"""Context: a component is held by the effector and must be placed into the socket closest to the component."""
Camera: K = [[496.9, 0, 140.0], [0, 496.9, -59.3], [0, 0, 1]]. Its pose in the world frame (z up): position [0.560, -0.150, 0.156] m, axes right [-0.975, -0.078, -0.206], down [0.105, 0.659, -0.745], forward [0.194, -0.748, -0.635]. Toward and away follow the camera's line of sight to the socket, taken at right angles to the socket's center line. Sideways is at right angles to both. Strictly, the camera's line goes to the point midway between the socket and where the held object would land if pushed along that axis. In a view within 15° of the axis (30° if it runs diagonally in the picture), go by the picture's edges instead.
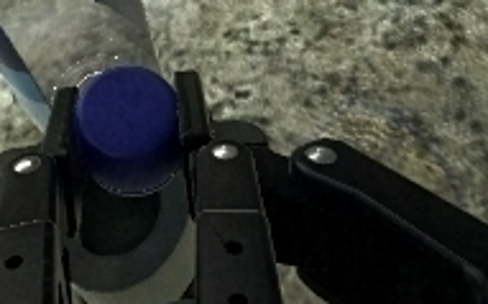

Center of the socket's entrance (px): (113, 202)
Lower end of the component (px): (134, 143)
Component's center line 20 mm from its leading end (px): (131, 111)
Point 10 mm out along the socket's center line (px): (106, 190)
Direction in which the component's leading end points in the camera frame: [0.03, 0.71, 0.71]
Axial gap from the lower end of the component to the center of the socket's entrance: 36.4 mm
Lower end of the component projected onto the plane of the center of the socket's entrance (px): (157, 195)
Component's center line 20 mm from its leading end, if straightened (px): (117, 106)
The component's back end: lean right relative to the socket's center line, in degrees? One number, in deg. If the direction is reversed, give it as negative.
+7
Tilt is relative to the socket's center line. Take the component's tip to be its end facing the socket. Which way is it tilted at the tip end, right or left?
left
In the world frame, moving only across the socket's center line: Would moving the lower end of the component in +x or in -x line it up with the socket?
+x
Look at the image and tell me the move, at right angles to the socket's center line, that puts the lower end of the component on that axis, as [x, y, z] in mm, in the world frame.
[14.9, 2.3, 0.0]
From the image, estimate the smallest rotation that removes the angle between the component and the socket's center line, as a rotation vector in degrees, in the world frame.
[4, 11, 0]
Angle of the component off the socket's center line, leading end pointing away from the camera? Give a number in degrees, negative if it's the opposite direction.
+9
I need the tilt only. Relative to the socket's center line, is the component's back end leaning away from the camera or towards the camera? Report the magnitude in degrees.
Towards, 9°
